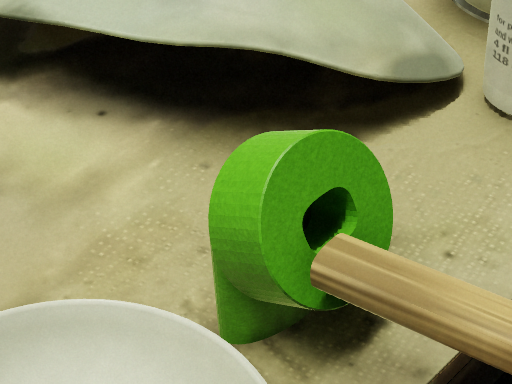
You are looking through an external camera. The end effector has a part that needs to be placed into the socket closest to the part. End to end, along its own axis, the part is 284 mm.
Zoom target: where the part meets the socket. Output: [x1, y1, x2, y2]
[202, 74, 512, 384]
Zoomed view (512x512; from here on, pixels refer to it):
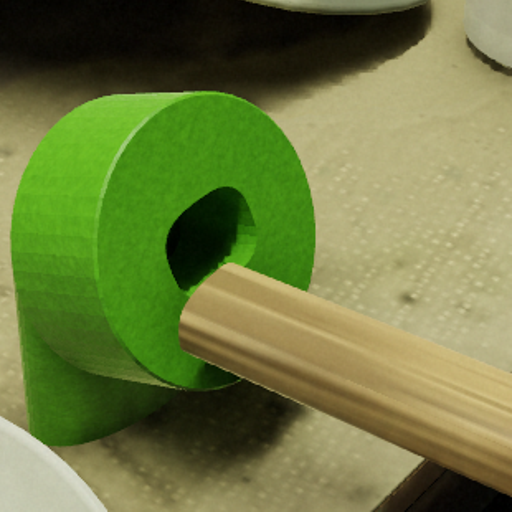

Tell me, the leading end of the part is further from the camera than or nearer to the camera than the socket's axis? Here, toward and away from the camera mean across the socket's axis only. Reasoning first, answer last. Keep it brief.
Leading end at [208, 306], socket at [212, 241]
Gap along the axis ≈ 5.3 mm
Pushed straight in, it lands at [191, 304]
Its miss has a component of 14.8 px nearer to the camera
Scale that way ≈ 3.48 px/mm
Offset = 14.8 / 3.48 = 4.3 mm
So: Nearer

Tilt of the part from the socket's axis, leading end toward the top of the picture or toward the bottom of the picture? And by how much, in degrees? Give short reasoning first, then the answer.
Leading end at [208, 306]
50 mm back along its center line: [421, 396]
If it were straight, that would be at [388, 327]
The difference has a component of 69.1 px toward the bottom of the picture
At about 5.25 px/mm, that's 69.1 / 5.25 = 13.2 mm
Its rear end leans asin(13.2 / 50) = 15° that way, so its leading end points toward the top of the picture
So: Up, 15 degrees

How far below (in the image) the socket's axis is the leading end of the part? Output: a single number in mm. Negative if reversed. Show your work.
Leading end at [208, 306], socket at [212, 241]
Gap along the axis ≈ 5.3 mm
Pushed straight in, it lands at [191, 304]
Its miss has a component of 64.8 px toward the bottom of the picture
Scale that way ≈ 4.69 px/mm
Offset = 64.8 / 4.69 = 13.8 mm
So: +13.8

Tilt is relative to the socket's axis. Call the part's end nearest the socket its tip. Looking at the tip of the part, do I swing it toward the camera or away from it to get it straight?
Away

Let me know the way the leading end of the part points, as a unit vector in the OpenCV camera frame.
[-0.80, -0.32, 0.52]

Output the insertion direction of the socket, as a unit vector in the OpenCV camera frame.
[-0.62, -0.02, 0.79]
